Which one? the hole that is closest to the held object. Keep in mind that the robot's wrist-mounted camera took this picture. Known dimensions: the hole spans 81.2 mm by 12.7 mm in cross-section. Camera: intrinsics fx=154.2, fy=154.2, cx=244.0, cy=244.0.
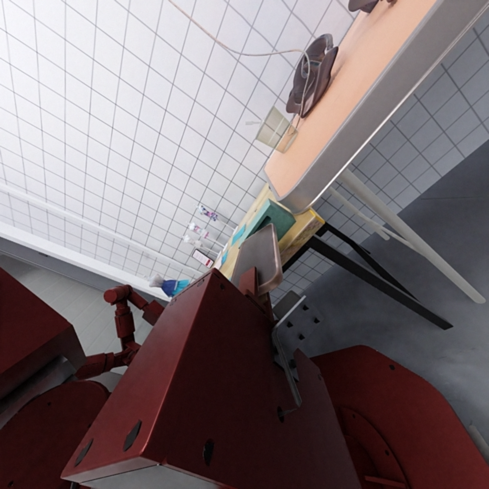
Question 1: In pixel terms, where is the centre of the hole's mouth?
[258, 232]

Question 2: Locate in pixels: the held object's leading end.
[257, 234]

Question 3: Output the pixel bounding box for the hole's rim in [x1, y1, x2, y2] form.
[245, 215, 272, 246]

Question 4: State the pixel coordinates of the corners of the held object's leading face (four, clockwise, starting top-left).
[243, 240], [269, 223], [272, 227], [246, 244]

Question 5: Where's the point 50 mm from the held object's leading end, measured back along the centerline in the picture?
[256, 246]

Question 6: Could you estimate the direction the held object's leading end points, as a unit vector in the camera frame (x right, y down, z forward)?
[0.12, -0.48, 0.87]

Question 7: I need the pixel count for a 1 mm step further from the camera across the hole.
0.4

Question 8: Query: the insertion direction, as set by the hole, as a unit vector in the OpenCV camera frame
[0.04, -0.53, 0.85]

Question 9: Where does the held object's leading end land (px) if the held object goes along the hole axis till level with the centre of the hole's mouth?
[257, 230]

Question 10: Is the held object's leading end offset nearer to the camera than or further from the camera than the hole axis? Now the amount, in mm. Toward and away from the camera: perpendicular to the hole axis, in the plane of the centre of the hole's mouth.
Can't tell exactly from this view: probably between 10 mm nearer and 0 mm. A closer look or another angle would help.

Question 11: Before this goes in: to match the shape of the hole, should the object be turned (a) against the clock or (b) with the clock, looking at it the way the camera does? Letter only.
a

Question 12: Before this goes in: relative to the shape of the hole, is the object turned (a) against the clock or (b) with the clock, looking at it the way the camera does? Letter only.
b

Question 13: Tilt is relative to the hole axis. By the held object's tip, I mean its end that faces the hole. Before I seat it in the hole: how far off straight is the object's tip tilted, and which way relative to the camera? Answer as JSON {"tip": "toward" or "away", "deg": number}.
{"tip": "away", "deg": 4}

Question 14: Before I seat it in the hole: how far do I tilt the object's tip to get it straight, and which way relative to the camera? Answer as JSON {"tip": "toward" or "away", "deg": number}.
{"tip": "toward", "deg": 4}

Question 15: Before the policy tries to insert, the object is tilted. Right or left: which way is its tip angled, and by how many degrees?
Right, 4 degrees

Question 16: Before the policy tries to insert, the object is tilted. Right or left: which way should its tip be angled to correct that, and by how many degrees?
Left, 4 degrees
